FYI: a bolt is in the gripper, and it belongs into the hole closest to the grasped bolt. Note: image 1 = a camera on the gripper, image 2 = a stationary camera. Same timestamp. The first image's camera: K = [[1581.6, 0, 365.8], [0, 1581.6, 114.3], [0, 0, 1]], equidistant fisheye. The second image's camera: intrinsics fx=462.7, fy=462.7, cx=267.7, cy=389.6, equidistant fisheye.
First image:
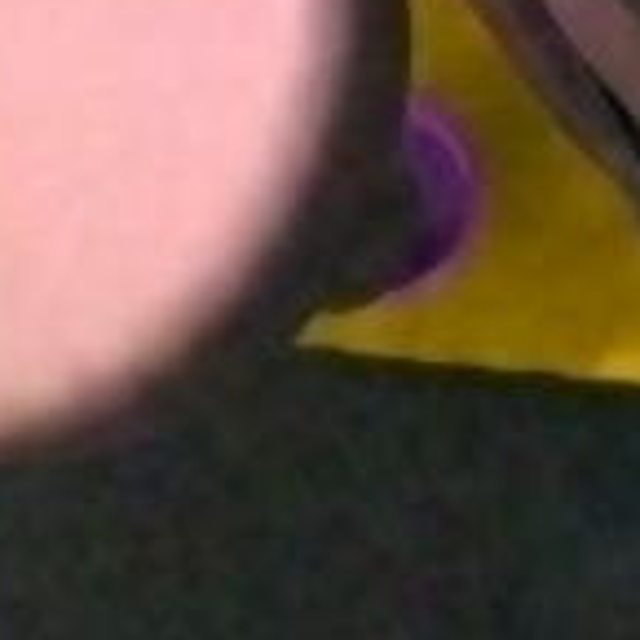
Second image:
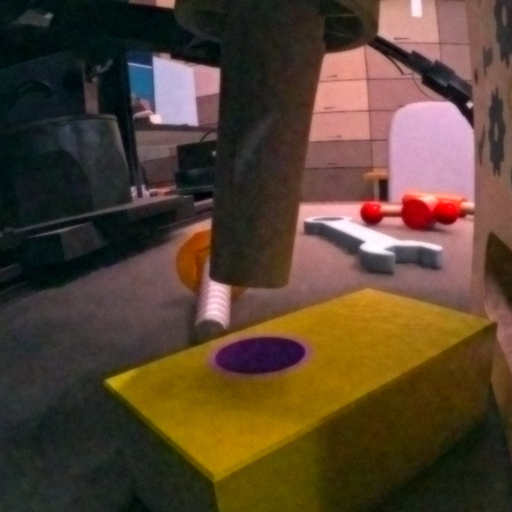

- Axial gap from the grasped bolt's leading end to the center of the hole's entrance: 12 mm
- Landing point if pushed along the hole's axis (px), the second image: [255, 346]
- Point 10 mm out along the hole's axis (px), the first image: [357, 179]
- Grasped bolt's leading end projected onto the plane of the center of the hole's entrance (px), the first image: [345, 231]
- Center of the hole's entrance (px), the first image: [368, 192]
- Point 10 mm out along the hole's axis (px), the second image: [254, 298]
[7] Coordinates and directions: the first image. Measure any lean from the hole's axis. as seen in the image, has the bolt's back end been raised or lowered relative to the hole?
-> it's been raised.
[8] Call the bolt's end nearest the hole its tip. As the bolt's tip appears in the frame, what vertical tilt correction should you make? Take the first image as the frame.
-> Tip tilted up
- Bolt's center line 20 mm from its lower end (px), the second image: [259, 165]
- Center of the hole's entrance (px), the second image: [259, 353]
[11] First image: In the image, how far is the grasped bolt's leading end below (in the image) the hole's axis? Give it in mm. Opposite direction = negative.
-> 3
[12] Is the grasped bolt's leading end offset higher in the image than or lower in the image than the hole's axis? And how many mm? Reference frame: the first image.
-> Lower, 3 mm
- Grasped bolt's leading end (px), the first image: [329, 219]
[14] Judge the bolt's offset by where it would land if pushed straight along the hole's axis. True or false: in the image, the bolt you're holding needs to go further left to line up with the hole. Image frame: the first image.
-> False
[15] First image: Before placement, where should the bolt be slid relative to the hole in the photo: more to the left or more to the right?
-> It should be slid more to the right.
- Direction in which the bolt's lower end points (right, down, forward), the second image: [-0.10, 0.92, 0.39]
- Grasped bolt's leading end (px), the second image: [248, 281]
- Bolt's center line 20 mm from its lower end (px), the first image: [233, 171]
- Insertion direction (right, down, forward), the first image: [0.08, 0.14, 0.99]
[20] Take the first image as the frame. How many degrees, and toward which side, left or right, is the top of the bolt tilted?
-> 11 degrees, left
